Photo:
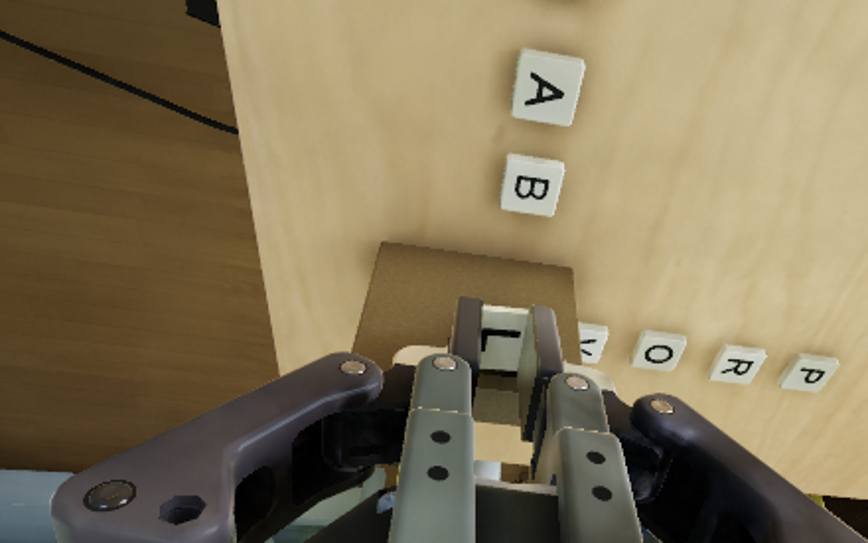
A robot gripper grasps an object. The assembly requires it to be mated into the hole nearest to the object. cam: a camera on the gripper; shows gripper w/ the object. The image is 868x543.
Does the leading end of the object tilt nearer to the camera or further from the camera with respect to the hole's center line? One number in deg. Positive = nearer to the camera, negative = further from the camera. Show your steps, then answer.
If it were straight, the object would be seen about 43° from end-on
It's seen about 64° from end-on
Its rear end leans 64 - 43 = 21° further from the camera, so its leading end points nearer to the camera
So: 21
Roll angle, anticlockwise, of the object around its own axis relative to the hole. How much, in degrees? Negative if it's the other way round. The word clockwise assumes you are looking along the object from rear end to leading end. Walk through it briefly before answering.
Across its leading end, its midline runs from (462, 364) to (523, 369)
Matched to the hole, that would run from (462, 363) to (524, 371)
So it's rolled about 7° anticlockwise
So: 7
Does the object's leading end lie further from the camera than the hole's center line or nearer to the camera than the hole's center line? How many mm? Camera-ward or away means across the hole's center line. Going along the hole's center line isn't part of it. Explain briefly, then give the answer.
Leading end at (493, 367), hole at (508, 365)
Gap along the axis ≈ 1.9 mm
Pushed straight in, it lands at (492, 371)
Its miss has a component of 9.0 px nearer to the camera
Scale that way ≈ 2.43 px/mm
Offset = 9.0 / 2.43 = 3.7 mm
So: nearer, 3.7 mm
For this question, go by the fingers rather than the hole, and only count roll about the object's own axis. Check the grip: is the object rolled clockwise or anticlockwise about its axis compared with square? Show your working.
Across its leading end, its midline runs from (462, 364) to (523, 369)
Square in the fingers, that would run from (462, 362) to (524, 371)
So it's rolled about 8° anticlockwise
So: anticlockwise
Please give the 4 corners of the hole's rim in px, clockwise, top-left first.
(470, 350), (547, 359), (548, 381), (468, 372)
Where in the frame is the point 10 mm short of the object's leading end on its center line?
(498, 336)
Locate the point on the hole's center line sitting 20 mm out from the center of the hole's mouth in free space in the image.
(520, 317)
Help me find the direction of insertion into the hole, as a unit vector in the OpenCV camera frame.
[-0.17, 0.69, 0.71]
